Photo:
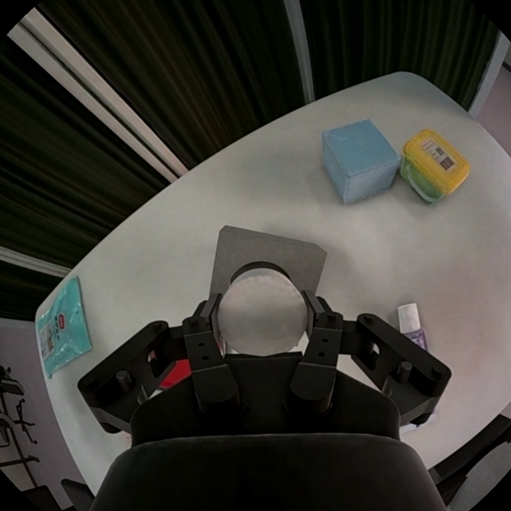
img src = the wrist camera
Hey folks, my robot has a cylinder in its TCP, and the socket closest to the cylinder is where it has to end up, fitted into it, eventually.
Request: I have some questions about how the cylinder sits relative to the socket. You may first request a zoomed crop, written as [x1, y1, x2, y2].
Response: [170, 200, 330, 360]
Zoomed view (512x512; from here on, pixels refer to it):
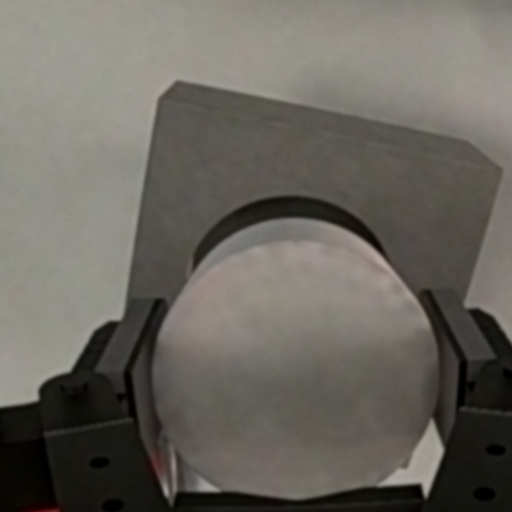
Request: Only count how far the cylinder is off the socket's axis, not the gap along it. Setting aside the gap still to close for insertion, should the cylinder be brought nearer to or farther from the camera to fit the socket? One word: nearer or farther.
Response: farther
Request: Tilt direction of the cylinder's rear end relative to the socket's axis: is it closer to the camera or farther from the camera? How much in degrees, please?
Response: Closer, 11°
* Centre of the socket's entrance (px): (289, 296)
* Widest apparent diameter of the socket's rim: 209 px
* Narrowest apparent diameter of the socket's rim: 190 px
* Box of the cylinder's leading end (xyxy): [178, 217, 407, 437]
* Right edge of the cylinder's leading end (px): (408, 324)
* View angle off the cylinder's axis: 15°
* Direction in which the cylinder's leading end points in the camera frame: [0.01, -0.06, 1.00]
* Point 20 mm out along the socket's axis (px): (291, 328)
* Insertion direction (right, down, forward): [0.00, -0.25, 0.97]
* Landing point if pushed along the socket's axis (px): (290, 276)
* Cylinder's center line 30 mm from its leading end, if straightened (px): (297, 400)
